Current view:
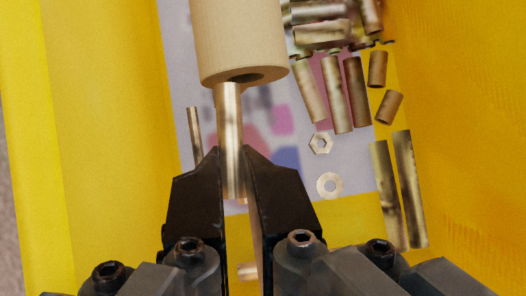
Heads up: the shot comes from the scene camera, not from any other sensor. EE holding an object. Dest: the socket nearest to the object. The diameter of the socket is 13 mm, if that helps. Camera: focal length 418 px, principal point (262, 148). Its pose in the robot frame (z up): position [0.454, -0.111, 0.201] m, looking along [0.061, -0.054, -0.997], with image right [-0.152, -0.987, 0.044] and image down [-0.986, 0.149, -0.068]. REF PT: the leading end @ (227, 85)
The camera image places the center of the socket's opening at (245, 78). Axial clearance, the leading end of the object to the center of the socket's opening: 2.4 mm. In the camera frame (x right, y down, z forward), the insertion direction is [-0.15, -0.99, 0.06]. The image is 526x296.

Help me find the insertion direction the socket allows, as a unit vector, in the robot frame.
[1.00, -0.01, 0.00]
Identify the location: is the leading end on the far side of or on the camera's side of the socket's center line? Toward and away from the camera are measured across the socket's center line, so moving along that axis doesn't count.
Camera's side
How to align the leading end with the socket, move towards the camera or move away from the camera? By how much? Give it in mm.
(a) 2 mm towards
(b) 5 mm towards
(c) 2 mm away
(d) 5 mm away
d
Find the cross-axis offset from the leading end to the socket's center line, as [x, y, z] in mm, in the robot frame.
[0.0, -6.5, -4.5]
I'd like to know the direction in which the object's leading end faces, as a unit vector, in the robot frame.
[1.00, -0.09, -0.01]
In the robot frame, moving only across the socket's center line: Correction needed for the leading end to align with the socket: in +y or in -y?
-y
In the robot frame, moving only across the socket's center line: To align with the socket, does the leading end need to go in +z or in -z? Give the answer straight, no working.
-z
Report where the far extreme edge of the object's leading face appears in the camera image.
(227, 88)
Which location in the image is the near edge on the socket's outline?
(245, 73)
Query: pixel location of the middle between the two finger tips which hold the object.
(230, 150)
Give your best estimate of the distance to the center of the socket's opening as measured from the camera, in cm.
14.4 cm
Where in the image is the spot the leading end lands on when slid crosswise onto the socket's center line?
(246, 85)
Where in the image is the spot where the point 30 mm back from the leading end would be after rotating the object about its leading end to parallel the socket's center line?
(240, 175)
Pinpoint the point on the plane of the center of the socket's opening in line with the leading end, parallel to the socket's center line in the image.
(226, 78)
